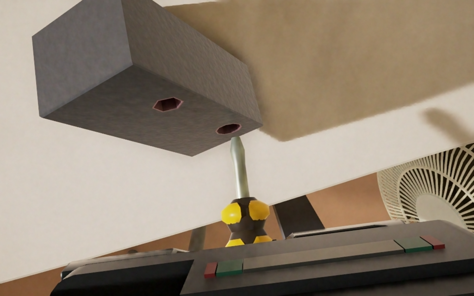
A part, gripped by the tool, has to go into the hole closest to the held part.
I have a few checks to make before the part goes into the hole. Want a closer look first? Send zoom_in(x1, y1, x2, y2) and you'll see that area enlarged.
zoom_in(170, 100, 290, 220)
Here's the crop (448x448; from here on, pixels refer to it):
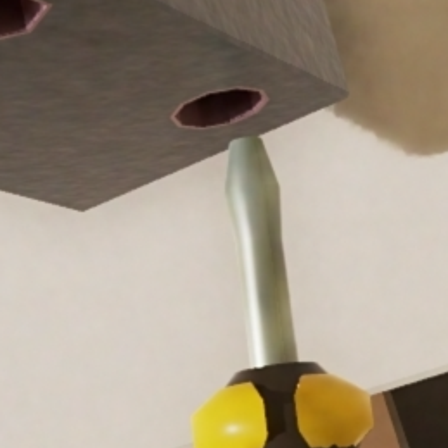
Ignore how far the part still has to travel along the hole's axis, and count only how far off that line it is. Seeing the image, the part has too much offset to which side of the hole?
The right
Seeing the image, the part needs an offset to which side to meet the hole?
The left
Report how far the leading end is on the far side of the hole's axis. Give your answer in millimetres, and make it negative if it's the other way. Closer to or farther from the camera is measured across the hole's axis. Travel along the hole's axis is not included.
0.3
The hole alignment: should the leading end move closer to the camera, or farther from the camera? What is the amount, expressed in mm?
0.3 mm closer
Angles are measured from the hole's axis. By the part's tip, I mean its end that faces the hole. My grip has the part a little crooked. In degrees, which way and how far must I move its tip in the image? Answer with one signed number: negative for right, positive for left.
6°
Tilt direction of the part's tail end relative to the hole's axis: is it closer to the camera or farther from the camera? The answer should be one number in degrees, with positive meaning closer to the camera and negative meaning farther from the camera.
-5
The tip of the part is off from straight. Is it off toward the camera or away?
toward
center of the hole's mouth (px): (219, 108)
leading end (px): (245, 141)
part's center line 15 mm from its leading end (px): (266, 293)
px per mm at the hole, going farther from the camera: 3.7
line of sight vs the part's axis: 76°
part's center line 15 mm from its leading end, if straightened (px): (282, 287)
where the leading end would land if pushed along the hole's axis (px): (237, 105)
